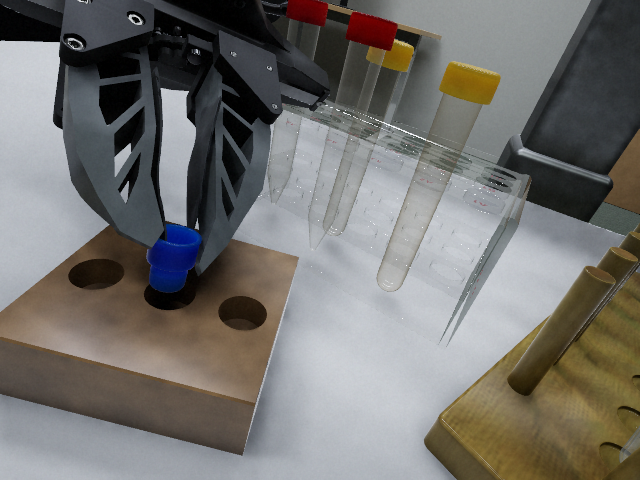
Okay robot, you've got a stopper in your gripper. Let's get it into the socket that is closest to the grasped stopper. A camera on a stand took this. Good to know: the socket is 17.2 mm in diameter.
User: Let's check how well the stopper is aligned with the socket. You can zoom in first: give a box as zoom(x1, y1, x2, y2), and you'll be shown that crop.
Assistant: zoom(80, 200, 220, 340)
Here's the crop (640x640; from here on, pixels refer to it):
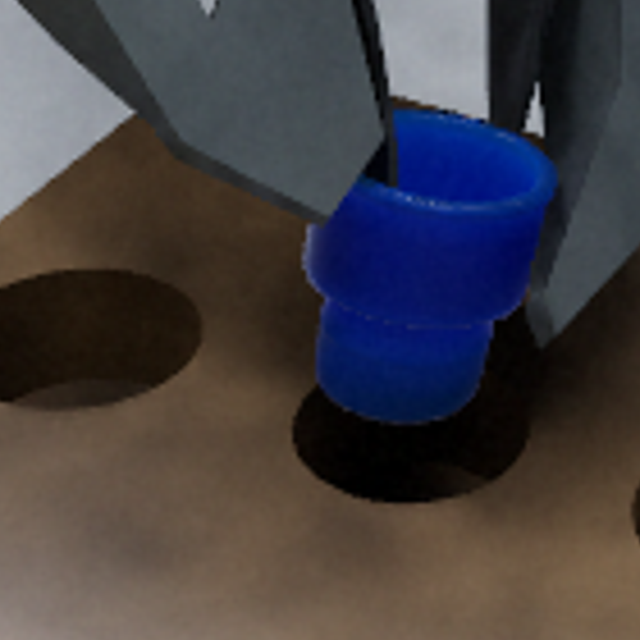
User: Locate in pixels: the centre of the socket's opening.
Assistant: [413, 425]
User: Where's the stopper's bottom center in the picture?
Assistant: [395, 388]
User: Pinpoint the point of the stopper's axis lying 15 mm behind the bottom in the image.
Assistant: [429, 213]
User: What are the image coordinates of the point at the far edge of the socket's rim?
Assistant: [416, 354]
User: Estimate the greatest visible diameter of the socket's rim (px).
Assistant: 237 px
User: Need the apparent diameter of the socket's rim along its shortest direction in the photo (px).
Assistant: 149 px
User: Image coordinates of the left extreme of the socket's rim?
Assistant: [292, 426]
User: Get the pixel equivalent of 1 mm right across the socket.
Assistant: 13.8
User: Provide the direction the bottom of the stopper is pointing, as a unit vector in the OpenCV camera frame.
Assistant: [-0.30, 0.89, 0.34]
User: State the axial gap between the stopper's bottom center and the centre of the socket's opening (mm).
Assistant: 4.6 mm
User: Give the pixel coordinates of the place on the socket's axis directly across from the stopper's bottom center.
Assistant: [415, 380]
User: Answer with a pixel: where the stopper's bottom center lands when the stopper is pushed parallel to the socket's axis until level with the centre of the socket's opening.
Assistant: [393, 433]
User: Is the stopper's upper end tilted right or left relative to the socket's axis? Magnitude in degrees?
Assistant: Right, 7.0°
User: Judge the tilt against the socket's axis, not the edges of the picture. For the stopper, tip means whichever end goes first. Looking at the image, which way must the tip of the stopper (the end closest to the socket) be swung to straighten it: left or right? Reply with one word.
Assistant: right
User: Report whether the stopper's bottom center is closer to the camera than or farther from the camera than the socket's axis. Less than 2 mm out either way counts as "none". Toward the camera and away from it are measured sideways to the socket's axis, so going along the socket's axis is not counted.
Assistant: none
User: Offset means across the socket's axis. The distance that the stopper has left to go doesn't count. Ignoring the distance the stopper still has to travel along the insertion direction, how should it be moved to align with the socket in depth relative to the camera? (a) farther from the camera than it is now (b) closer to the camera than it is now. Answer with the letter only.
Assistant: a
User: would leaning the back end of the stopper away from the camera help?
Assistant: no
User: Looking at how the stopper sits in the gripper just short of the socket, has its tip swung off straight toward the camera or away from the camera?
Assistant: Its tip has swung 9.0° toward the camera.
